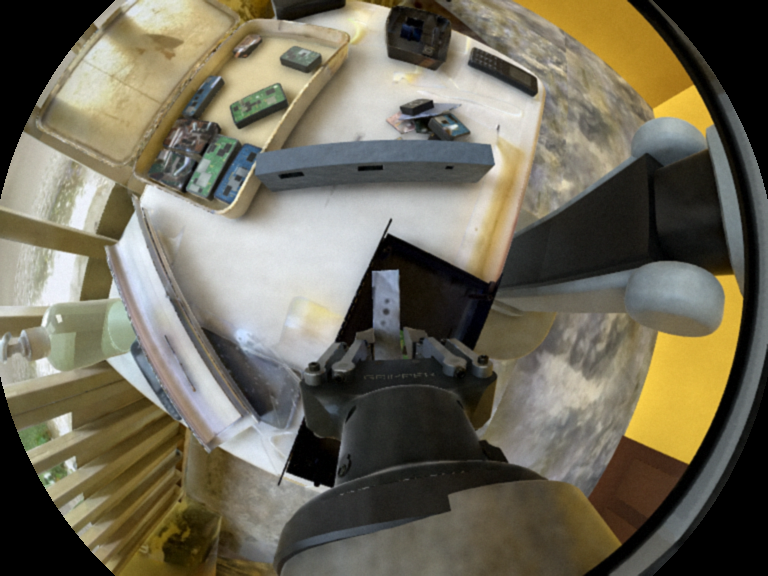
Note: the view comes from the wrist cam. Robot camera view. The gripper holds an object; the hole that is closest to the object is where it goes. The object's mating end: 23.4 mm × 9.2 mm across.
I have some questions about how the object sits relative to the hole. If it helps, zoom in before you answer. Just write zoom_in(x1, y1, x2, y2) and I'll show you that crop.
zoom_in(250, 150, 520, 420)
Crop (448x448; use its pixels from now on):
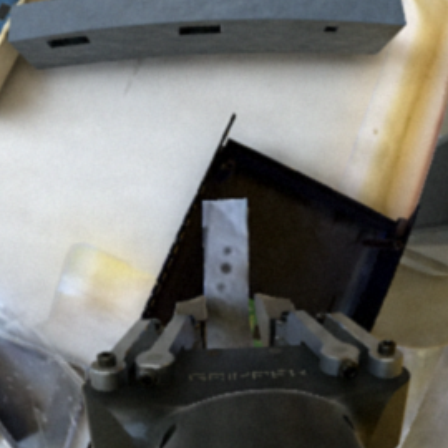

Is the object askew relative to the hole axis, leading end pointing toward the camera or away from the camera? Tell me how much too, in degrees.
6° away

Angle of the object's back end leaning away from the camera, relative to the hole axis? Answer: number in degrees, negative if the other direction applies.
-6

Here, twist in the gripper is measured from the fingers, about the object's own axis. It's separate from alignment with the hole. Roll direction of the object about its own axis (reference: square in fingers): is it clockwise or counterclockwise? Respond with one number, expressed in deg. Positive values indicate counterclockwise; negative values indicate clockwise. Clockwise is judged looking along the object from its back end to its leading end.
-1

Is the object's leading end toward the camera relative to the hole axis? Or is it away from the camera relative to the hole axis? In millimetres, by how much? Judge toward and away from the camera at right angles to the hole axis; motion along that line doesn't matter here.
Can't tell exactly from this view: somewhere between 8 mm toward and 2 mm away. A closer look or another angle would help.

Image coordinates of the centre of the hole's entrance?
[199, 30]

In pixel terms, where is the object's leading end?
[225, 200]

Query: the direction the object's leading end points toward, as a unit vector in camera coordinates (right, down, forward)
[-0.05, -0.99, 0.11]

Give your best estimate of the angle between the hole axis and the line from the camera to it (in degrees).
64

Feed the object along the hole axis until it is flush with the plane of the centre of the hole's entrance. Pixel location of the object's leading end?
[214, 24]
